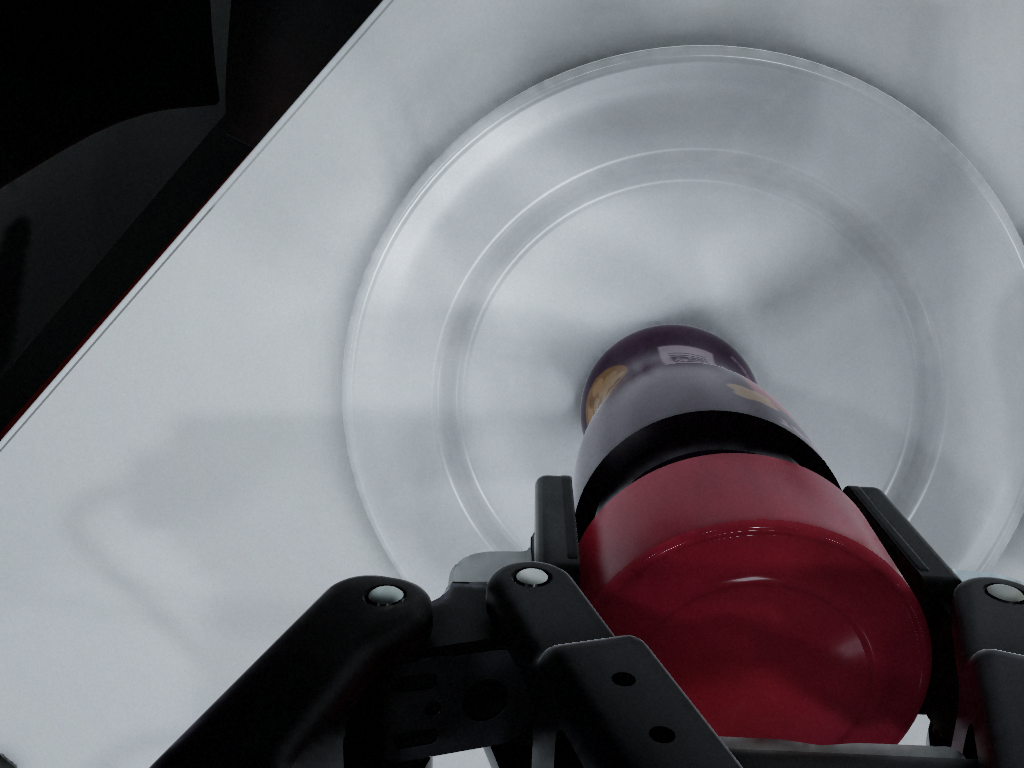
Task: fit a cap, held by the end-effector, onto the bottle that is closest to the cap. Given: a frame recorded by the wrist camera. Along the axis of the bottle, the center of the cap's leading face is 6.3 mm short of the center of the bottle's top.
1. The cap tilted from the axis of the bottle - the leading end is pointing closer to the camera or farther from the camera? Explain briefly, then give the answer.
Leading end at [722, 592]
20 mm back along its center line: [747, 674]
If it were straight, that would be at [742, 655]
The difference has a component of 20.2 px farther from the camera
At about 6.56 px/mm, that's 20.2 / 6.56 = 3.1 mm
Its tail end leans asin(3.1 / 20) = 9° that way, so its leading end points closer to the camera
Answer: Closer
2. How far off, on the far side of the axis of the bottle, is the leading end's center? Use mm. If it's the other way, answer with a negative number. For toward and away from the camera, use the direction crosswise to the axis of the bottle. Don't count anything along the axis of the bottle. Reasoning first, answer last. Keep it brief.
Leading end at [722, 592], bottle at [718, 570]
Gap along the axis ≈ 6.3 mm
Pushed straight on, it lands at [717, 575]
Its miss has a component of 4.7 px farther from the camera
Scale that way ≈ 5.61 px/mm
Offset = 4.7 / 5.61 = 0.8 mm
Answer: +0.8
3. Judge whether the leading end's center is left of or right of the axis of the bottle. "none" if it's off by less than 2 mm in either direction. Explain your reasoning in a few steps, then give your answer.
Leading end at [722, 592], bottle at [718, 570]
Gap along the axis ≈ 6.3 mm
Pushed straight on, it lands at [717, 575]
Its miss has a component of 1.8 px left
Scale that way ≈ 6.09 px/mm
Offset = 1.8 / 6.09 = 0.3 mm
Answer: none
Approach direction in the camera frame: [0.09, -0.22, 0.97]
